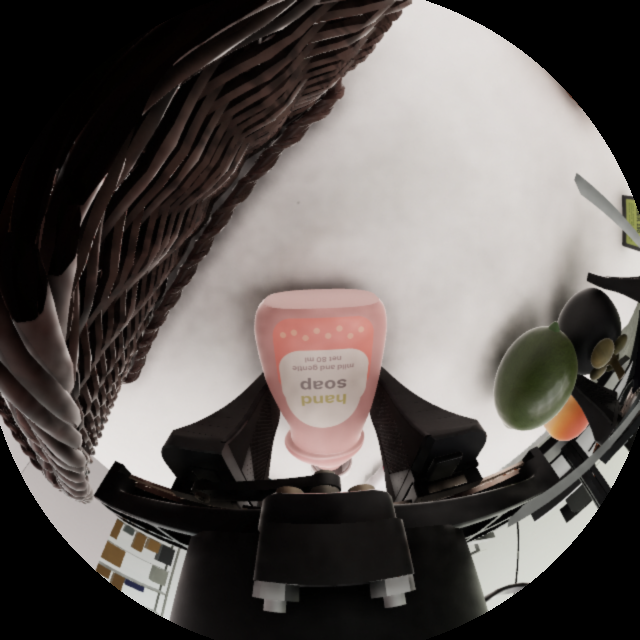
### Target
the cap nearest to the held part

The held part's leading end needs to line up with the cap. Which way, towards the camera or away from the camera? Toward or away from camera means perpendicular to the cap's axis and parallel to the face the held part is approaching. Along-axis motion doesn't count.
Away
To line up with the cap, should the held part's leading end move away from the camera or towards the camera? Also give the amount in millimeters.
1 mm away
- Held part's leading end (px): (328, 458)
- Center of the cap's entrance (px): (331, 460)
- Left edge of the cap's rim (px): (313, 459)
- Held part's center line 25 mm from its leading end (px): (329, 436)
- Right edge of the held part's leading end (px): (343, 458)
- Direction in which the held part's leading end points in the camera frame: [0.02, 0.92, 0.38]
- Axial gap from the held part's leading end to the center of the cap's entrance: 3 mm
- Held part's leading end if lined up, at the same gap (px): (331, 457)
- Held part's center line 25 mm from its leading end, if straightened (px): (328, 436)
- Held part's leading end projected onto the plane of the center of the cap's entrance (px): (328, 461)
